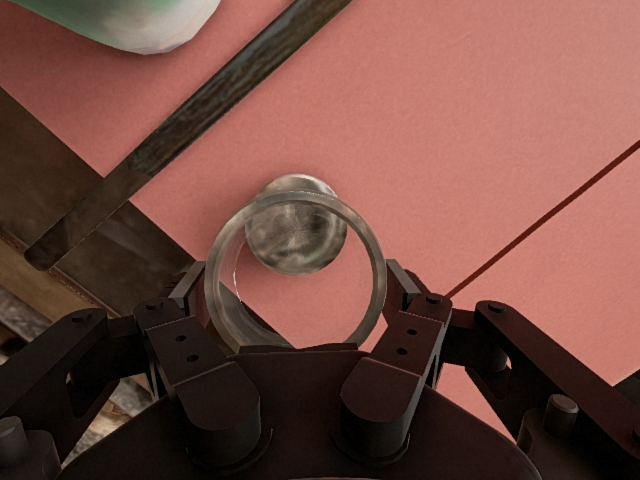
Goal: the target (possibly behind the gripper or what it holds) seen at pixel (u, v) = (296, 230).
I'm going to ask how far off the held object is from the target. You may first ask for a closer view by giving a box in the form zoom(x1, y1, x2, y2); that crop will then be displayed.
zoom(120, 130, 430, 440)
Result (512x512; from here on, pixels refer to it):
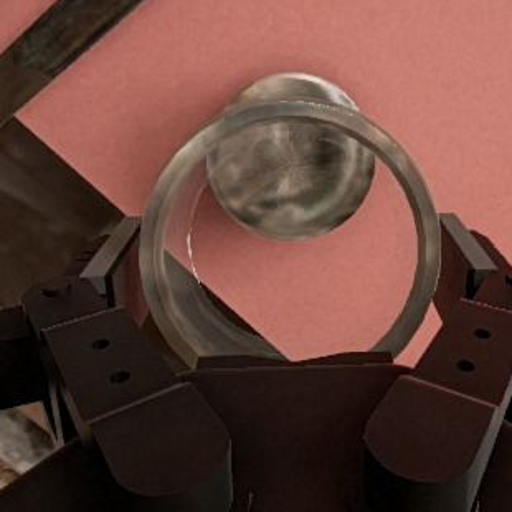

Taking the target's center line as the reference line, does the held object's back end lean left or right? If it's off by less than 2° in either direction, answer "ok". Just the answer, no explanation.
ok

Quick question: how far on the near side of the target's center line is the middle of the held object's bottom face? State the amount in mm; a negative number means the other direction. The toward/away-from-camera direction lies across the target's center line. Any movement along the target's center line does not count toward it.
-11.6

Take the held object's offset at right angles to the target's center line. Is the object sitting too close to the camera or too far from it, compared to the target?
Too far

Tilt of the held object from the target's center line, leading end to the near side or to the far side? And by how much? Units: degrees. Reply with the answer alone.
far side, 21°

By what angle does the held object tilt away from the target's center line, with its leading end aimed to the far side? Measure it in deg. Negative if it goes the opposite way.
21

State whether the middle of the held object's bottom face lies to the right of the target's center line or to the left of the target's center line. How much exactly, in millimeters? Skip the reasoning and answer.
right, 2.3 mm

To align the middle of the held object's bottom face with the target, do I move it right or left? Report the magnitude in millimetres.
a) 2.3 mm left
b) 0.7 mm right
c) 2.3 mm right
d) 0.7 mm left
a

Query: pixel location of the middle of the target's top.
(290, 166)

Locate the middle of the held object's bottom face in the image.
(294, 238)

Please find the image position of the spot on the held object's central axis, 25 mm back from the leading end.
(293, 241)

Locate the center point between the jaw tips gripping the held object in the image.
(293, 244)

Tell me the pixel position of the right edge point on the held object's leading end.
(401, 241)

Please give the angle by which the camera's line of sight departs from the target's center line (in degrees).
16°

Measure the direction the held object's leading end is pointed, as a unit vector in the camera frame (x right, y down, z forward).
[-0.06, 0.06, 1.00]

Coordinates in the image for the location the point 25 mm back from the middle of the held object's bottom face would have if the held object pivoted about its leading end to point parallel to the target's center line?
(293, 273)

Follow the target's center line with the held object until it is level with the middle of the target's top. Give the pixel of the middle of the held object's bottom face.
(295, 193)

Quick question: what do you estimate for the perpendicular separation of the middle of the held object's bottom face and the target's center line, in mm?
11.8 mm
